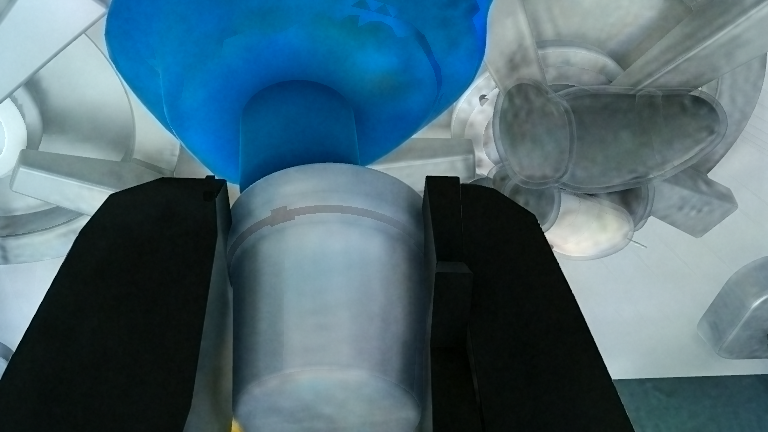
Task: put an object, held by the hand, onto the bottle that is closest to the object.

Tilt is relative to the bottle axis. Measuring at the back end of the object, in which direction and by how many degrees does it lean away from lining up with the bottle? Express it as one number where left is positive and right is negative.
+4.4°
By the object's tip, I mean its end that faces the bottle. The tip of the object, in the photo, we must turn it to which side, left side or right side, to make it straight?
left
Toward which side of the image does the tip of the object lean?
Right
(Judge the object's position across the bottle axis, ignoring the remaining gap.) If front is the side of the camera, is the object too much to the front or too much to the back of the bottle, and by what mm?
Too much to the front, 2 mm.
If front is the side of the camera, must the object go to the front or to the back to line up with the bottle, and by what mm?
To the back, 2 mm.
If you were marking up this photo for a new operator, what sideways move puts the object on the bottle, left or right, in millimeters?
Left, 3 mm
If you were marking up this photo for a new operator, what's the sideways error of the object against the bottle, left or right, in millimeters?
Right, 3 mm
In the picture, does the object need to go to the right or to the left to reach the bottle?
It needs to go to the left.
